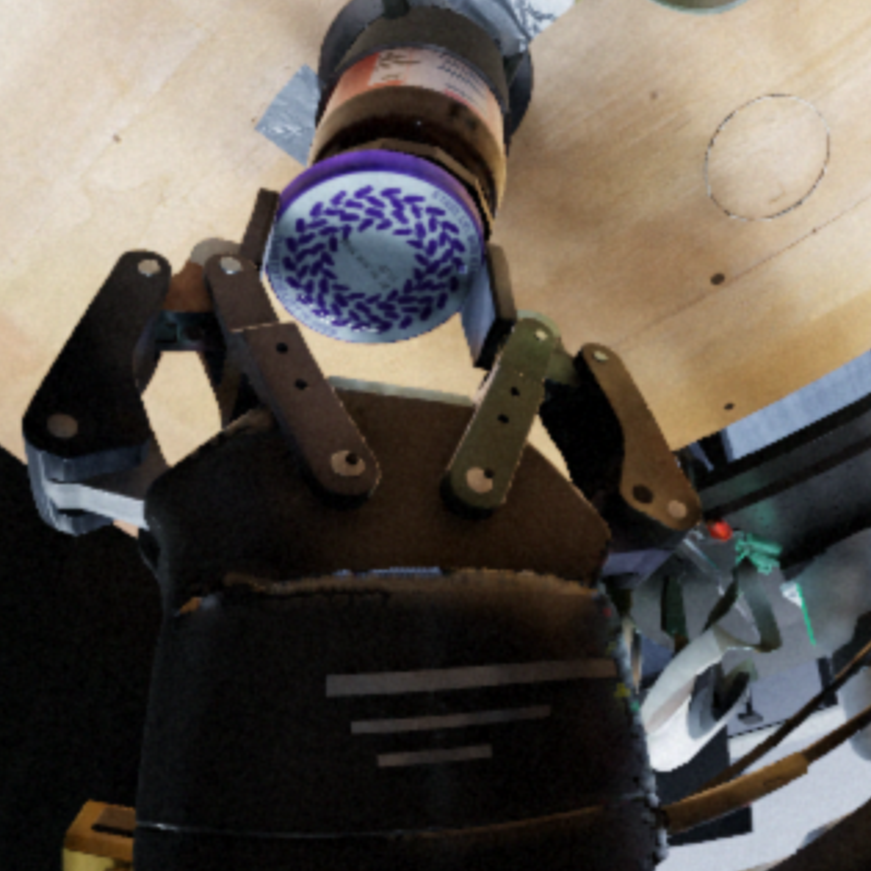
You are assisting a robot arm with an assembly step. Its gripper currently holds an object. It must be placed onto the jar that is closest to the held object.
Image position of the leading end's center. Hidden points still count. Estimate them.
(373, 247)

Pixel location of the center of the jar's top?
(394, 233)

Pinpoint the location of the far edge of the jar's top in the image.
(379, 303)

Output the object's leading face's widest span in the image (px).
219

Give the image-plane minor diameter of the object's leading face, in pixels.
178

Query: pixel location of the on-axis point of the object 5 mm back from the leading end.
(374, 257)

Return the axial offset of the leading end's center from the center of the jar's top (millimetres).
8.0

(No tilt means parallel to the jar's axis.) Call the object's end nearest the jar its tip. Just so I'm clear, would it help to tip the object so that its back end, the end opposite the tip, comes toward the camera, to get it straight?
No

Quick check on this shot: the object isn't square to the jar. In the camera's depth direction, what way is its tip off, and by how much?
Away from the camera, 2°

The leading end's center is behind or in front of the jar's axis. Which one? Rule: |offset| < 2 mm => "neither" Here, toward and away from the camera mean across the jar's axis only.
neither

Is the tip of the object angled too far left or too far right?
Too far left

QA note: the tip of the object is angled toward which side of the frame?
Left
